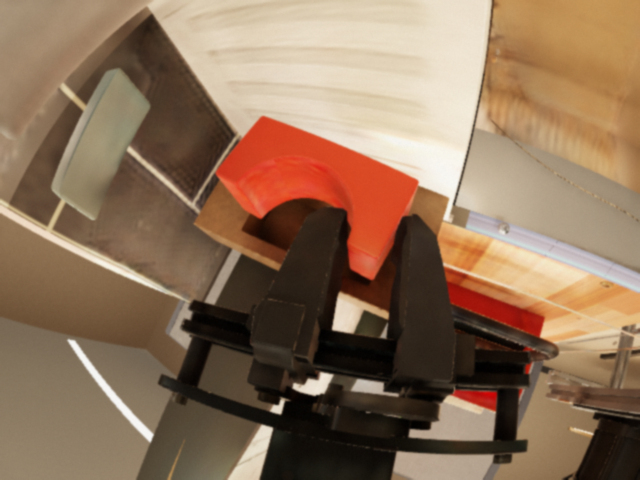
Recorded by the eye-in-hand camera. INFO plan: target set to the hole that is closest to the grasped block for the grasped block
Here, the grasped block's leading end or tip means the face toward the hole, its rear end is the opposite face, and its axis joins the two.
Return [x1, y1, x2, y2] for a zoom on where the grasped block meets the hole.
[170, 10, 510, 350]
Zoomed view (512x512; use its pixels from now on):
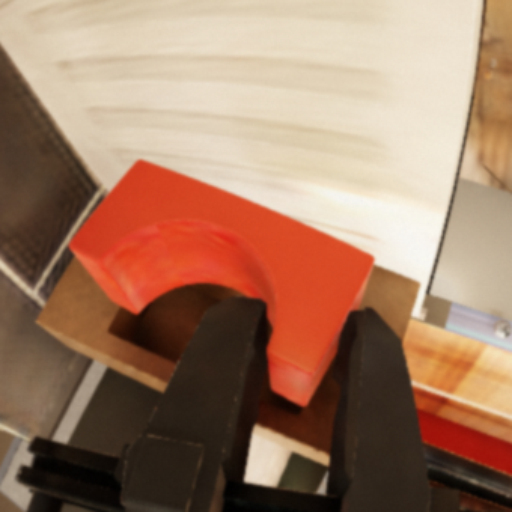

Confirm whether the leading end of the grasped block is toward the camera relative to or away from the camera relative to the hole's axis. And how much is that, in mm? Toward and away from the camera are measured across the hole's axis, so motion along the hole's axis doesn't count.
0 mm

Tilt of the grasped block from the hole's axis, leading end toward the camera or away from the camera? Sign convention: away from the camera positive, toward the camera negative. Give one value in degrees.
0

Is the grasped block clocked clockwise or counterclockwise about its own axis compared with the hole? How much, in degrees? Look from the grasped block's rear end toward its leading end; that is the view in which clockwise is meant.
Clockwise, 6°
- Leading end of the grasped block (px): (228, 306)
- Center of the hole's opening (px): (218, 327)
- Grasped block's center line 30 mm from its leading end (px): (211, 246)
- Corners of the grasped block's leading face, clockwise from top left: (166, 224), (356, 314), (305, 409), (110, 300)
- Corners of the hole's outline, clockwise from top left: (151, 252), (338, 322), (299, 416), (106, 332)
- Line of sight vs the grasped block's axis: 25°
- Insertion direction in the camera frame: [0.12, 0.32, 0.94]
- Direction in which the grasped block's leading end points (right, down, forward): [0.12, 0.33, 0.94]
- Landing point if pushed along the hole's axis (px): (232, 321)
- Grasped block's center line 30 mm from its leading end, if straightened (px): (212, 247)
